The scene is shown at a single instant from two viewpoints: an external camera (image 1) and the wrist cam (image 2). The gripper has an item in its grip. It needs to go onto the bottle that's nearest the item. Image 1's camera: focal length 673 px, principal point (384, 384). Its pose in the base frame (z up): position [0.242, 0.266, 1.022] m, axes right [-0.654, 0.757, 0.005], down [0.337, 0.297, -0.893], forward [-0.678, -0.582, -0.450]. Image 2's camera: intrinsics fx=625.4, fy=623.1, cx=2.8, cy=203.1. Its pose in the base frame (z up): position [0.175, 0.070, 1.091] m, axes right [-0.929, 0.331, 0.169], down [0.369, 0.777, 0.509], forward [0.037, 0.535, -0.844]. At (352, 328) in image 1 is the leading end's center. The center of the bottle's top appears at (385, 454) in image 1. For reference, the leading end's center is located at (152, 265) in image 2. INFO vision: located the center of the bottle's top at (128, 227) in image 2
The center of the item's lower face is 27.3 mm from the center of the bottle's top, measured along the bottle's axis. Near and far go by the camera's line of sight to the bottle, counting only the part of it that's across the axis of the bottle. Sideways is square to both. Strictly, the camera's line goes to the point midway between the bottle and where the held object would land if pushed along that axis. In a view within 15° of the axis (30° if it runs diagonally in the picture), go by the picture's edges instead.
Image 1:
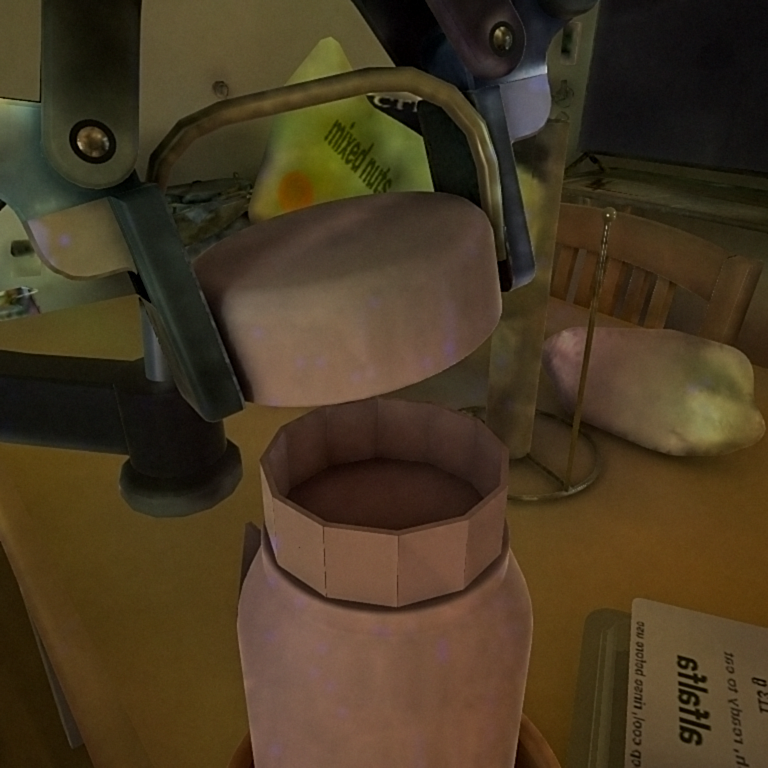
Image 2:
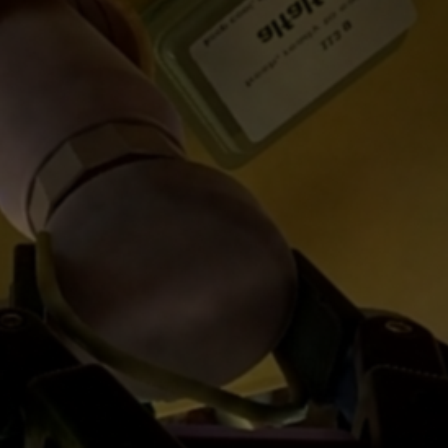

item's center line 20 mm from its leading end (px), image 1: (329, 232)
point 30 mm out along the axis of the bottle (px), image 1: (386, 323)
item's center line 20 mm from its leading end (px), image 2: (169, 313)
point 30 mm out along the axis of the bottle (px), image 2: (167, 291)
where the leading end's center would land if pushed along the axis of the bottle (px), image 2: (117, 209)
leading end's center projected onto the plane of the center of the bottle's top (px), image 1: (354, 444)
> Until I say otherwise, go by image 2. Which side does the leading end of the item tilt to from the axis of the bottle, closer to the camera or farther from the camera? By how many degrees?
9° farther
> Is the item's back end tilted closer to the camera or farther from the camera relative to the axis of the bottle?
closer
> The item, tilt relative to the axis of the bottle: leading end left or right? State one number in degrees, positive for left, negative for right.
-8
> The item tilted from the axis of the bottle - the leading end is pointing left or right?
right
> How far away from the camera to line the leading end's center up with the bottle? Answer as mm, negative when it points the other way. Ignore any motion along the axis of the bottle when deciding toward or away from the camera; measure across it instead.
+7.8
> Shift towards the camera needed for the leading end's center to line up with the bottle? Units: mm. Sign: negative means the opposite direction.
-7.8
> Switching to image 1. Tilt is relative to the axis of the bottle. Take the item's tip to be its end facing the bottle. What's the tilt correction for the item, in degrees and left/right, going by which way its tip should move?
12° left
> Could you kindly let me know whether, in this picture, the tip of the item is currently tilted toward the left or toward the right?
The tip is tilted toward the right.
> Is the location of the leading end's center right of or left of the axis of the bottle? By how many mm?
6.7 mm left
